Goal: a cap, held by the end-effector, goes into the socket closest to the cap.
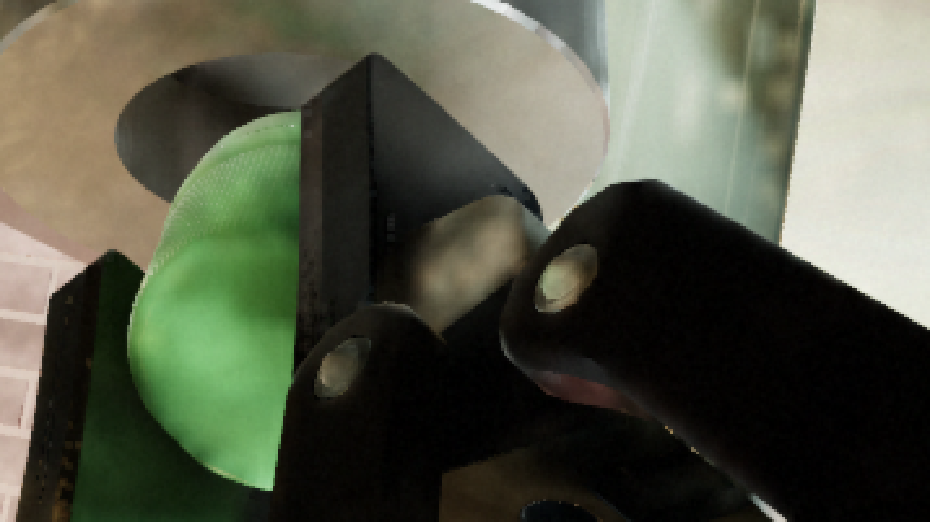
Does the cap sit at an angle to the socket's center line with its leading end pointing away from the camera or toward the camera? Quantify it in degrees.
Away, 34°

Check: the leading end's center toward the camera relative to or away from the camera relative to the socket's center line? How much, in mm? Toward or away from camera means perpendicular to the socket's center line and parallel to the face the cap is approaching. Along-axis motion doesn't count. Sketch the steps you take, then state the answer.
Leading end at (318, 238), socket at (286, 146)
Gap along the axis ≈ 9.1 mm
Pushed straight in, it lands at (321, 148)
Its miss has a component of 0.9 px away from the camera
Scale that way ≈ 5.71 px/mm
Offset = 0.9 / 5.71 = 0.2 mm
So: Away, 0.2 mm

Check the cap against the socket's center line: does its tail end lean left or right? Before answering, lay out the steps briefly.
Leading end at (318, 238)
20 mm back along its center line: (281, 352)
If it were straight, that would be at (312, 447)
The difference has a component of 33.6 px left
At about 12.18 px/mm, that's 33.6 / 12.18 = 2.8 mm
Its tail end leans asin(2.8 / 20) = 8° that way, so its leading end points right
So: Left

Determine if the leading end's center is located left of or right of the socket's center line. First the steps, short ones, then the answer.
Leading end at (318, 238), socket at (286, 146)
Gap along the axis ≈ 9.1 mm
Pushed straight in, it lands at (321, 148)
Its miss has a component of 35.2 px right
Scale that way ≈ 11.17 px/mm
Offset = 35.2 / 11.17 = 3.2 mm
So: Right

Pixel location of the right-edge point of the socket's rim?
(459, 152)

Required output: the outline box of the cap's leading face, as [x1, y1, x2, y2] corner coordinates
[179, 108, 461, 361]

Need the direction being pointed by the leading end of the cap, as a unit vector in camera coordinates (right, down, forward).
[0.20, -0.47, 0.86]

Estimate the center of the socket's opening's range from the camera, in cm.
21.2 cm

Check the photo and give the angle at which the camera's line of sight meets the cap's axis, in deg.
29°

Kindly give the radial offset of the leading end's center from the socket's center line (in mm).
3.2 mm
